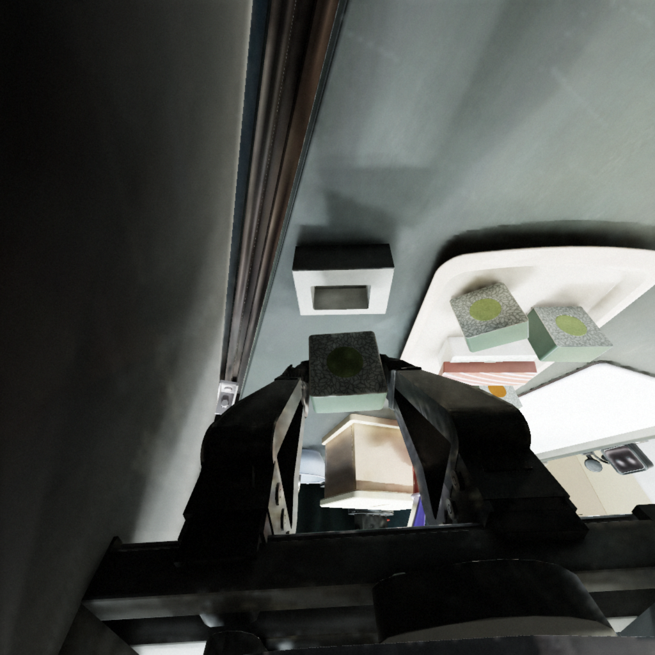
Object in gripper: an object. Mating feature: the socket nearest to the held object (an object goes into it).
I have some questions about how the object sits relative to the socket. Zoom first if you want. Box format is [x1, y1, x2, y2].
[250, 260, 440, 450]
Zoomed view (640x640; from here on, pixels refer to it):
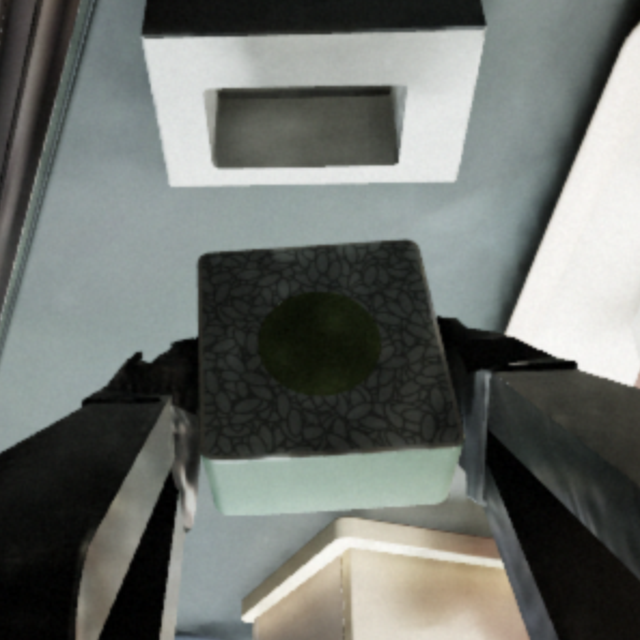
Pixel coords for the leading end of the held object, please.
(307, 278)
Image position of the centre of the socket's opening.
(304, 129)
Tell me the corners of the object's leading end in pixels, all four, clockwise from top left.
(197, 251), (417, 235), (408, 303), (209, 316)
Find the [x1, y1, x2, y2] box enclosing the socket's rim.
[202, 83, 408, 169]
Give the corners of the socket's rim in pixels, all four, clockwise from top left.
(202, 88), (408, 83), (398, 166), (212, 169)
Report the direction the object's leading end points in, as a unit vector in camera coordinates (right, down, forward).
[-0.04, -0.79, 0.62]
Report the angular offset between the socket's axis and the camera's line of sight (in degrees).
45 degrees
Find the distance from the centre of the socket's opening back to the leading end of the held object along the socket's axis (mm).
34 mm
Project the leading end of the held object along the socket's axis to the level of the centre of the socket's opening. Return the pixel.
(304, 137)
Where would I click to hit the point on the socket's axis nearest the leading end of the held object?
(308, 270)
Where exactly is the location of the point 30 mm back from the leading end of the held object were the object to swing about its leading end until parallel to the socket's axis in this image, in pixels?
(311, 438)
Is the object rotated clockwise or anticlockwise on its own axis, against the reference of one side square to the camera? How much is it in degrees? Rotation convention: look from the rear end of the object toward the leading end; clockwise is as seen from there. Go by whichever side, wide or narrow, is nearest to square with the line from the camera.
clockwise, 2 degrees
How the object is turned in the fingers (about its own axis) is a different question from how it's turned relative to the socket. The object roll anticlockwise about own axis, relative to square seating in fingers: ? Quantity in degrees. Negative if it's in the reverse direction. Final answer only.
+1
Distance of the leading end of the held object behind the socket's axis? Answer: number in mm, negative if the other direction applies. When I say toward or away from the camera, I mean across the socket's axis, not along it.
+2
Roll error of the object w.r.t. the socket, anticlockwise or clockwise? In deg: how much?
anticlockwise, 1 degree
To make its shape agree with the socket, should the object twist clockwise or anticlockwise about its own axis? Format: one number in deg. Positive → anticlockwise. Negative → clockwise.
-1
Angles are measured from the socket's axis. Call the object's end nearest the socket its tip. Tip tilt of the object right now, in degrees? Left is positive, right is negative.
+3°
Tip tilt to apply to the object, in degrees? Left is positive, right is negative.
-3°
